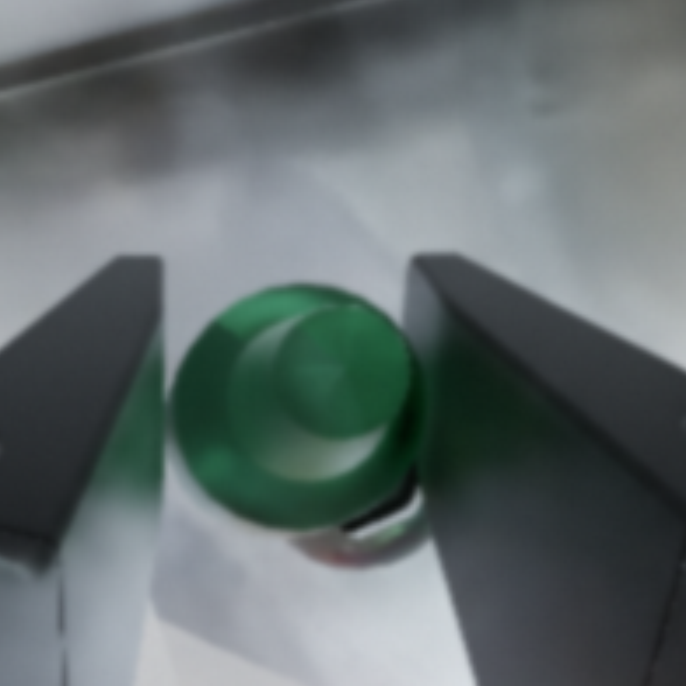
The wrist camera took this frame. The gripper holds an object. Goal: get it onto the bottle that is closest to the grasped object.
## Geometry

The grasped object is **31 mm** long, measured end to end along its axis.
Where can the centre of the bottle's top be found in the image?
(347, 448)
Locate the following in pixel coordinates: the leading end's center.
(280, 423)
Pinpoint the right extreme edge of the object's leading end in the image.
(398, 419)
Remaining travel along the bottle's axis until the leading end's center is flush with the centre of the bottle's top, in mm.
Unclear from nearly end-on: probably 2 to 15 mm. A side view would settle it.
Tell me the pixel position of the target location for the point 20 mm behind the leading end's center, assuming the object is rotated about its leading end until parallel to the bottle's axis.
(238, 388)
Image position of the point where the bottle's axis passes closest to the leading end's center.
(333, 434)
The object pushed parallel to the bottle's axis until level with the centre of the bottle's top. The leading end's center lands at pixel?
(298, 438)
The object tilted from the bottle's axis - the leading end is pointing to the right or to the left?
Left
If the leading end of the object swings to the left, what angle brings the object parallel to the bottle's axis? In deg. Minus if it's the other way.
-14
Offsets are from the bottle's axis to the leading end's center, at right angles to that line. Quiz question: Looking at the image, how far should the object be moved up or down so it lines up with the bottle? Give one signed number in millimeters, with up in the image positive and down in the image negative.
-1 mm
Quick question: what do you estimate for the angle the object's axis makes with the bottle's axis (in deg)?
14
